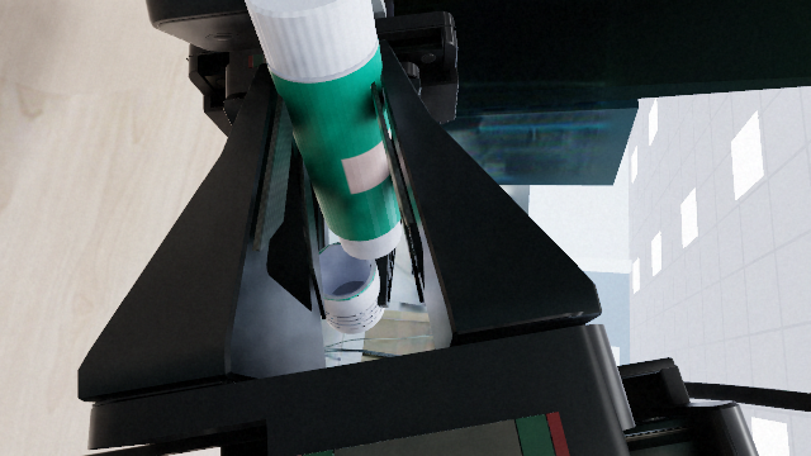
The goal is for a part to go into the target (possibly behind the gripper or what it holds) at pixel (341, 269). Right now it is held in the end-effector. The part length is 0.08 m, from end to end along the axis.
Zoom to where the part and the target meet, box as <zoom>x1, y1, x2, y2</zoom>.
<zoom>250, 60, 550, 360</zoom>
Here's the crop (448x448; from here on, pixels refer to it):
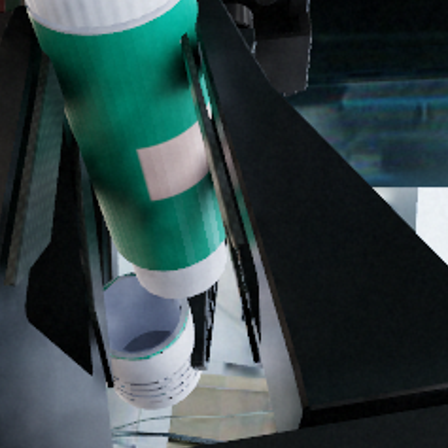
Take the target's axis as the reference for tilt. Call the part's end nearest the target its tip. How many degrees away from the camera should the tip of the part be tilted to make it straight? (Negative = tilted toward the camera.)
2°
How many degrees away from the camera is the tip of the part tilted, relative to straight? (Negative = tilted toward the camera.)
-2°
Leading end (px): (180, 260)
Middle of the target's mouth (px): (136, 312)
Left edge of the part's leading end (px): (135, 273)
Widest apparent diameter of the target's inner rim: 91 px
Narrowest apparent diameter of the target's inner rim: 75 px
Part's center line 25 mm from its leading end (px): (159, 180)
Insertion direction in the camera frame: [0.08, 0.58, 0.81]
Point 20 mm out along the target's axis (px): (119, 265)
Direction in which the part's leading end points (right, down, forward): [0.10, 0.61, 0.79]
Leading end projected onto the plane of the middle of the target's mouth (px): (191, 308)
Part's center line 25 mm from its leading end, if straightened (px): (162, 183)
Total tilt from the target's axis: 2°
